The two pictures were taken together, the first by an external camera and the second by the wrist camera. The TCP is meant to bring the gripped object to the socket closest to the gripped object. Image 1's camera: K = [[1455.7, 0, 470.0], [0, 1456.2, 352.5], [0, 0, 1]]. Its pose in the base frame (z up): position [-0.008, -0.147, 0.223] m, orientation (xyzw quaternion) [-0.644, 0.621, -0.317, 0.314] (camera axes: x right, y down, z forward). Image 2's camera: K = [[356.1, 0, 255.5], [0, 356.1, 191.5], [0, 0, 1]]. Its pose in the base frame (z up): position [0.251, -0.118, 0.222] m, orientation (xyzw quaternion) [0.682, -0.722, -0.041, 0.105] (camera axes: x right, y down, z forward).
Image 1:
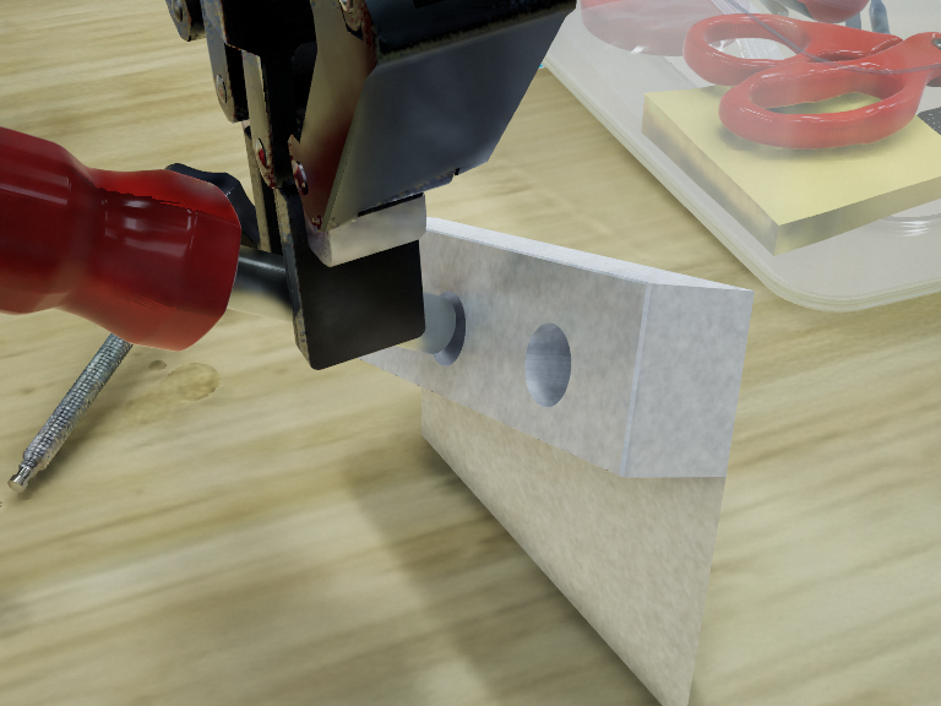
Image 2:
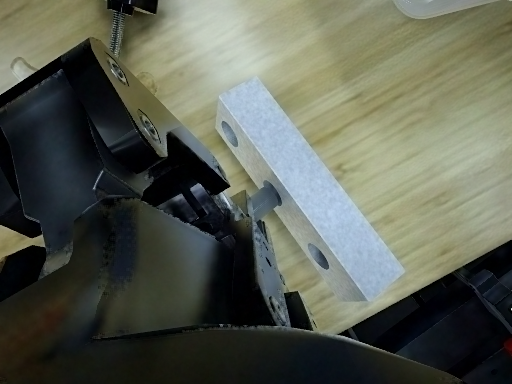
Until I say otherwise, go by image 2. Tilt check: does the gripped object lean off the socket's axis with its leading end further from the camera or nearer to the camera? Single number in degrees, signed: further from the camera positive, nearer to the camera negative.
10
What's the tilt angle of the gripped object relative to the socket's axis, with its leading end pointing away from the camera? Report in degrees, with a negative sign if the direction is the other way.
10
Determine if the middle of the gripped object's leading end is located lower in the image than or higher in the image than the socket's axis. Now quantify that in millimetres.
lower, 1 mm
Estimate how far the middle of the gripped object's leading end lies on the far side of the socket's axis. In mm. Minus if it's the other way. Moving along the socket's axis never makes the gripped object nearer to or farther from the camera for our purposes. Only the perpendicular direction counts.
-1
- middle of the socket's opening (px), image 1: [446, 328]
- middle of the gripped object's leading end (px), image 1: [439, 325]
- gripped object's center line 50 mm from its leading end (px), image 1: [205, 270]
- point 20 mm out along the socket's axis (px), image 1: [351, 323]
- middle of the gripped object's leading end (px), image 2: [269, 196]
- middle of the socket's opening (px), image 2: [272, 193]
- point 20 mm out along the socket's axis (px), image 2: [237, 216]
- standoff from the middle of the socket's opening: 2 mm
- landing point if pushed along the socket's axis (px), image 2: [273, 194]
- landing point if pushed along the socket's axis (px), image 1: [448, 326]
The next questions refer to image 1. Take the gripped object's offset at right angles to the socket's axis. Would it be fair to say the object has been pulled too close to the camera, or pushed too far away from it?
pulled
